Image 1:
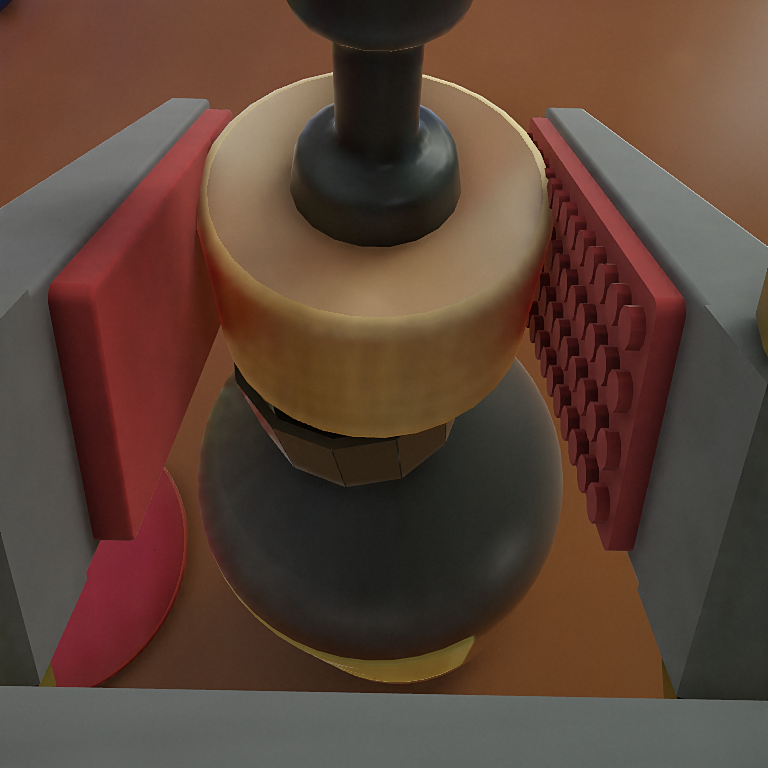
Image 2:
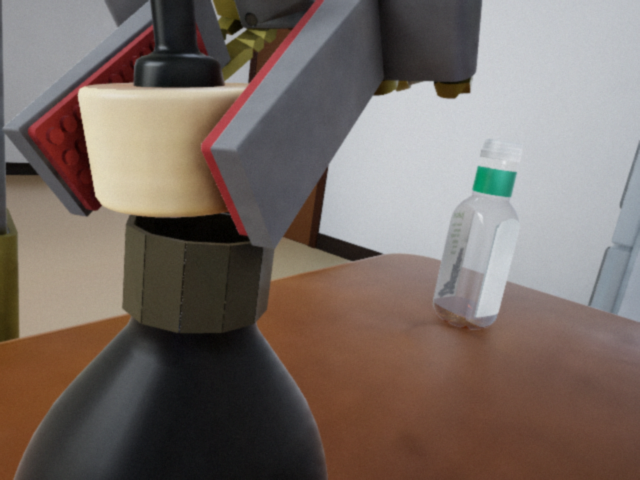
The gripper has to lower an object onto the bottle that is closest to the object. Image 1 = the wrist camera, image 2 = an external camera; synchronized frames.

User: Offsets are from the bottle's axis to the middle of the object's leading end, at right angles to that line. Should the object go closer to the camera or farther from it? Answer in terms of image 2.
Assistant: Closer
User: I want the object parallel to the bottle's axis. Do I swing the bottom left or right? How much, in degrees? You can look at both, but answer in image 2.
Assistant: left, 9°
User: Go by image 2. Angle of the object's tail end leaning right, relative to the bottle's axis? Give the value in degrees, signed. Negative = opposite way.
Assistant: -9
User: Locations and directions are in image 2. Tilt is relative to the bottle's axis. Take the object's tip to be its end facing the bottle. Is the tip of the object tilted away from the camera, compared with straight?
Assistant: Yes
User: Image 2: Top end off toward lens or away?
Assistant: toward
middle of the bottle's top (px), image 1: [347, 335]
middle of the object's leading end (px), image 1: [373, 310]
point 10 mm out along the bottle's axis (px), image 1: [339, 300]
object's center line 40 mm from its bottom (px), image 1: [378, 27]
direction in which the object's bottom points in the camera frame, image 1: [-0.02, 0.52, 0.85]
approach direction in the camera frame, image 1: [0.06, 0.37, 0.93]
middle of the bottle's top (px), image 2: [204, 224]
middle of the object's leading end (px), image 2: [190, 192]
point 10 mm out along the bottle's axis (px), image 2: [207, 179]
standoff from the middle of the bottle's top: 6.5 mm
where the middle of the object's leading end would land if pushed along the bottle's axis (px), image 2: [188, 221]
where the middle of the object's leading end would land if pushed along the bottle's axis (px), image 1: [376, 332]
